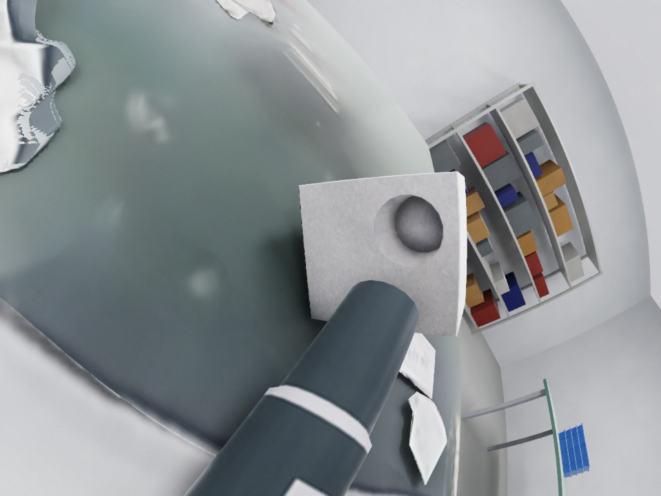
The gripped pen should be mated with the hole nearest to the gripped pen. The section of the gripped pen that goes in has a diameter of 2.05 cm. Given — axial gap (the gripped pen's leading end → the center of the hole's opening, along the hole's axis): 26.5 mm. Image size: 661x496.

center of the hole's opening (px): [407, 231]
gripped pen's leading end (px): [382, 310]
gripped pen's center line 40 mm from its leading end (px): [300, 448]
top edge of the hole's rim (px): [408, 194]
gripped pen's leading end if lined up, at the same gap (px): [379, 244]
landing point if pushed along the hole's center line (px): [408, 281]

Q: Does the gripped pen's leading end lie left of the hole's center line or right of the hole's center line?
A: right

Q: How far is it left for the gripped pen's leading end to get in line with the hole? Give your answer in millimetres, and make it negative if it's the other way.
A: 2

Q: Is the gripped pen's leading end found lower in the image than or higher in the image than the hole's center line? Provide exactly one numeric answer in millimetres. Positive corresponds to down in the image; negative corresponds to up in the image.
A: 17

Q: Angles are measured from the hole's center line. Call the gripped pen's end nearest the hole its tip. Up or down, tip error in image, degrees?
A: Up 23°

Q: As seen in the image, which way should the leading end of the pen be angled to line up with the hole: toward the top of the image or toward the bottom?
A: bottom
